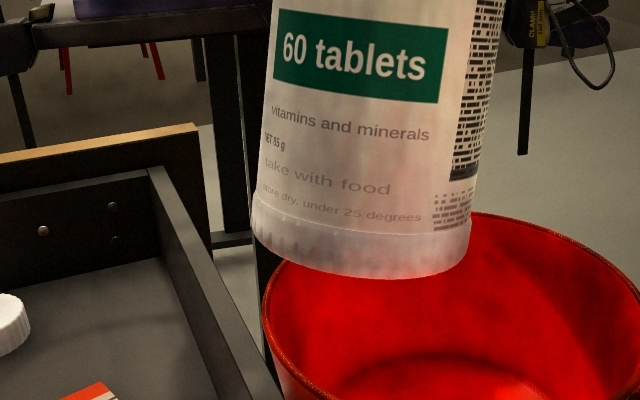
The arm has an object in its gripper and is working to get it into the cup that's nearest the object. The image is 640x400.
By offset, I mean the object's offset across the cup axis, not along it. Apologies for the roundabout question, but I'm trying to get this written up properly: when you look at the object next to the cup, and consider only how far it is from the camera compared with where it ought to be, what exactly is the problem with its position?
It's too far from the camera
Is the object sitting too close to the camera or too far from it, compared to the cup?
Too far
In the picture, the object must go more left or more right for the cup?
More right
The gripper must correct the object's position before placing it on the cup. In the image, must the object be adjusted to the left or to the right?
To the right
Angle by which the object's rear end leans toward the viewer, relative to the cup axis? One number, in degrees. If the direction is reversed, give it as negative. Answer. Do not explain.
-12
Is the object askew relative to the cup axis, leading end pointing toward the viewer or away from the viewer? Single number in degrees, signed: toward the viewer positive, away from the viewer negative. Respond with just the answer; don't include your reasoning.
+12
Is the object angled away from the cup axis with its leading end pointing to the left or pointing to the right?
Left
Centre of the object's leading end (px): (357,244)
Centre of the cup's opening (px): (451,300)
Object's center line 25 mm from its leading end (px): (369,145)
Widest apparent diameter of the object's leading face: 207 px
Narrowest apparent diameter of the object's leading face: 65 px
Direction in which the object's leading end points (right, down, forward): [-0.11, 0.96, 0.26]
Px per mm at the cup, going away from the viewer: 2.3
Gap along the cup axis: 13 mm
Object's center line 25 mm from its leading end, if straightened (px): (354,151)
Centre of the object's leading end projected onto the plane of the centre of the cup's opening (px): (358,287)
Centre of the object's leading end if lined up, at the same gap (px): (452,256)
